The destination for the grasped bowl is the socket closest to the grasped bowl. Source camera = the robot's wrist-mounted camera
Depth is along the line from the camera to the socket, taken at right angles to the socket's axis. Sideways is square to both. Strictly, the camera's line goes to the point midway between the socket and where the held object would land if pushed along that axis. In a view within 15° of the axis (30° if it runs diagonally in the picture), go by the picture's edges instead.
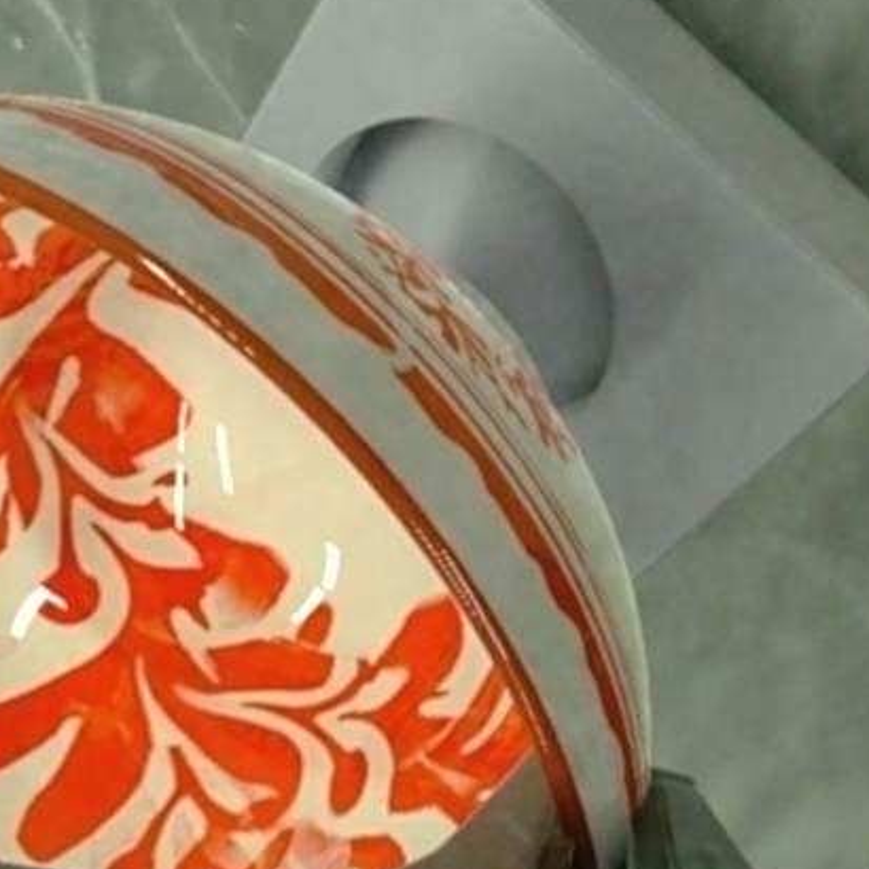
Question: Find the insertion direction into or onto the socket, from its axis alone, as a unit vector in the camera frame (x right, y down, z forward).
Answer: [0.43, -0.50, 0.76]
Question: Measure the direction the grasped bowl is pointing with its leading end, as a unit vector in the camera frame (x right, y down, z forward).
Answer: [0.47, -0.51, 0.73]
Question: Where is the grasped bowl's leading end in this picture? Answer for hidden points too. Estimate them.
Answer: (388, 410)
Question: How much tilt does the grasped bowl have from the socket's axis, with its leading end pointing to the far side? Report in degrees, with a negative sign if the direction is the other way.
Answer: -3
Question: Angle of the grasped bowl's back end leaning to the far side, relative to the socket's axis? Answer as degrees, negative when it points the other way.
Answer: +3
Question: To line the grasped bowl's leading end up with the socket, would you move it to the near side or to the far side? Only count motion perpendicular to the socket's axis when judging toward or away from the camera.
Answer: far side
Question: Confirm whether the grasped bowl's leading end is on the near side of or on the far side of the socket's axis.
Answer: near side
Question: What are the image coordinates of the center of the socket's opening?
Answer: (446, 293)
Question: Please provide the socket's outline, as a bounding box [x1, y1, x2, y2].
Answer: [292, 116, 613, 450]
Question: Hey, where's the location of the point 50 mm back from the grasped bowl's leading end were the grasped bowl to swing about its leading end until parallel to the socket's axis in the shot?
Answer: (142, 644)
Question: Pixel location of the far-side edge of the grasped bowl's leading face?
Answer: (292, 494)
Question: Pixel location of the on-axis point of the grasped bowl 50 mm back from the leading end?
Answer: (126, 646)
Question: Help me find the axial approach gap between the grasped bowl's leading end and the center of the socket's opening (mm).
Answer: 41.8 mm
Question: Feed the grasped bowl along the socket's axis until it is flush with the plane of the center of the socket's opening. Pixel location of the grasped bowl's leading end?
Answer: (526, 278)
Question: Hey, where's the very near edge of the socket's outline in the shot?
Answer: (560, 186)
